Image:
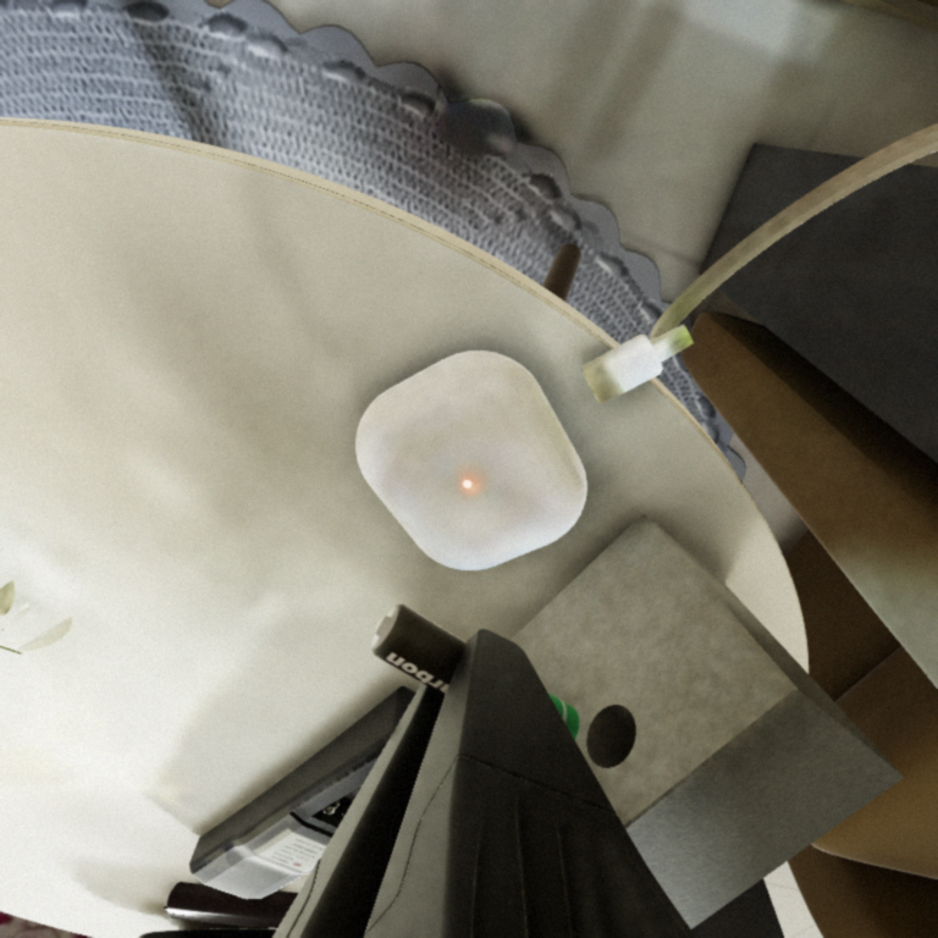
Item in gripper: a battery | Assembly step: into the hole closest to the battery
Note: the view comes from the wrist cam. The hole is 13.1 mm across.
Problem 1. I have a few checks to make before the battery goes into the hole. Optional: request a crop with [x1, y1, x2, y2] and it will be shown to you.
[410, 630, 690, 910]
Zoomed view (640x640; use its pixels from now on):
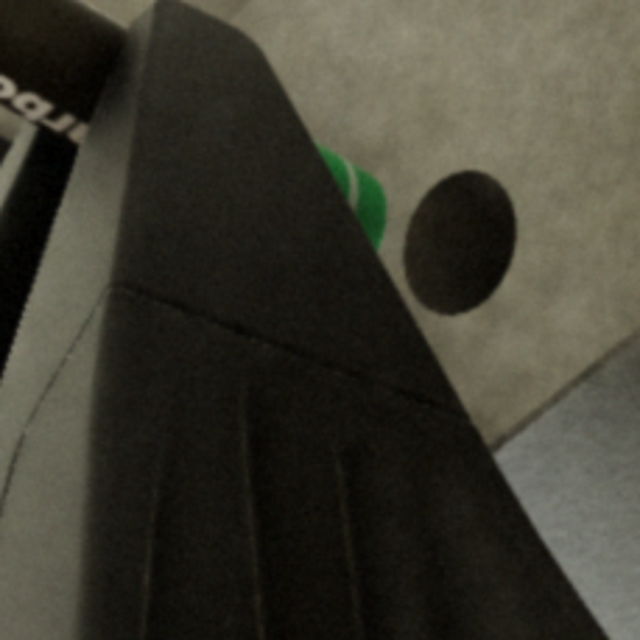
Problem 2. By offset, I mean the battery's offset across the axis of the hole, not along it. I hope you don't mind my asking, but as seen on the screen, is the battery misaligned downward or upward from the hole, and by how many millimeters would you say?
Downward, 4 mm
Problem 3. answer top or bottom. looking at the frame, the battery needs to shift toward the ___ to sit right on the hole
top
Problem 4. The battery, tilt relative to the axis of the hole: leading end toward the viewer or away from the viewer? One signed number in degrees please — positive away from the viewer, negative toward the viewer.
-7
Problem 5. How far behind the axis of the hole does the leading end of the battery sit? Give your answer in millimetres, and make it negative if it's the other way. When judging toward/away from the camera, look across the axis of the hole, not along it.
-1
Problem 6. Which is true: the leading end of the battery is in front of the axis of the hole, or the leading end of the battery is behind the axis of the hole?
In front
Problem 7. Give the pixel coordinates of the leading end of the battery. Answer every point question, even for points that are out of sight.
[351, 233]
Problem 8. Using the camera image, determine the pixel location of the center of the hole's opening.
[458, 240]
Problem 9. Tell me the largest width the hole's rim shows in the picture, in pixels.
148
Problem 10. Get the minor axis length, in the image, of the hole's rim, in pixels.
108
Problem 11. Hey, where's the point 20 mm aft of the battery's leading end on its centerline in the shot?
[172, 128]
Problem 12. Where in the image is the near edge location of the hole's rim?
[507, 270]
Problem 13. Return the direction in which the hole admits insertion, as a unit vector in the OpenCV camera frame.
[0.74, 0.58, 0.35]
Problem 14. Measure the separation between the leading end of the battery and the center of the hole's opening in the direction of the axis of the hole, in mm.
12
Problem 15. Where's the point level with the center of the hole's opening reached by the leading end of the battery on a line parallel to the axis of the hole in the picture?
[444, 291]
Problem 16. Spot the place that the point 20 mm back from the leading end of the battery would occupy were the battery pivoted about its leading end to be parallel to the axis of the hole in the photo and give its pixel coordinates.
[186, 132]
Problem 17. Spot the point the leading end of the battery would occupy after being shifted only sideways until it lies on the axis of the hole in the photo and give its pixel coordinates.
[367, 182]
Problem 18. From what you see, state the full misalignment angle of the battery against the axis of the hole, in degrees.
7
